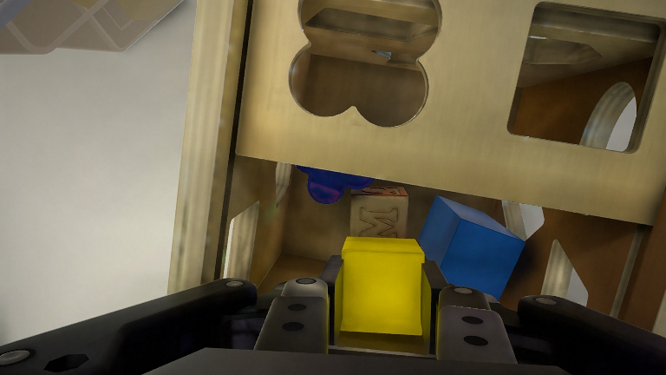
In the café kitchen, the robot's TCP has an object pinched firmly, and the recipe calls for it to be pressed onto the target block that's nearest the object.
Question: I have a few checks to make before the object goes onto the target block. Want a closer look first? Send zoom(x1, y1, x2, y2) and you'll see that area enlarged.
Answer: zoom(270, 130, 470, 330)
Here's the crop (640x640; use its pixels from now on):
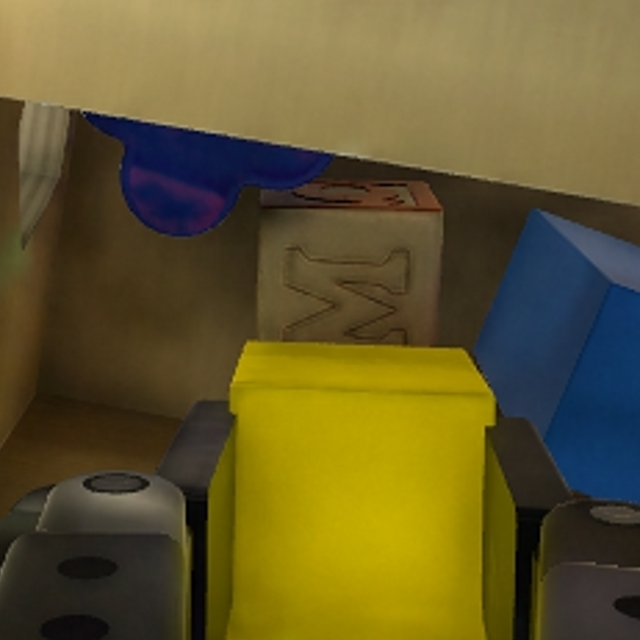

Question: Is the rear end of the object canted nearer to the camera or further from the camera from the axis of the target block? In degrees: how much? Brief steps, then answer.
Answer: If it were straight, the object would be seen about 21° from end-on
It's seen about 15° from end-on
Its rear end leans 21 - 15 = 6° nearer to the camera, so its leading end points further from the camera
Final answer: 6° nearer

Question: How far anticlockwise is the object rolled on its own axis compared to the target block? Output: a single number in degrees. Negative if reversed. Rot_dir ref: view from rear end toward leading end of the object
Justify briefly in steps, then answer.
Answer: Across its leading end, its midline runs from (243, 448) to (462, 458)
Matched to the target block, that would run from (243, 448) to (462, 457)
So it's rolled about 0°
Final answer: 0

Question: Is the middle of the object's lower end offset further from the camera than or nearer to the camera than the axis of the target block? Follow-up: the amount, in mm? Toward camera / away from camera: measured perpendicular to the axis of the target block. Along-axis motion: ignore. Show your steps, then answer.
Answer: Leading end at (351, 453), target block at (348, 299)
Gap along the axis ≈ 34.7 mm
Pushed straight on, it lands at (343, 375)
Its miss has a component of 75.1 px further from the camera
Scale that way ≈ 5.95 px/mm
Offset = 75.1 / 5.95 = 12.6 mm
Final answer: 12.6 mm further

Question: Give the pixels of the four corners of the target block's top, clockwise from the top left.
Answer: (257, 204), (444, 208), (437, 393), (255, 387)

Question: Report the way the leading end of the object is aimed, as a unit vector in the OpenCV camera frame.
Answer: [0.10, -0.04, 0.99]

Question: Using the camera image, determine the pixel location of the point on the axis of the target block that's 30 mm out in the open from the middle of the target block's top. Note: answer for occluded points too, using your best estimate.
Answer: (356, 352)
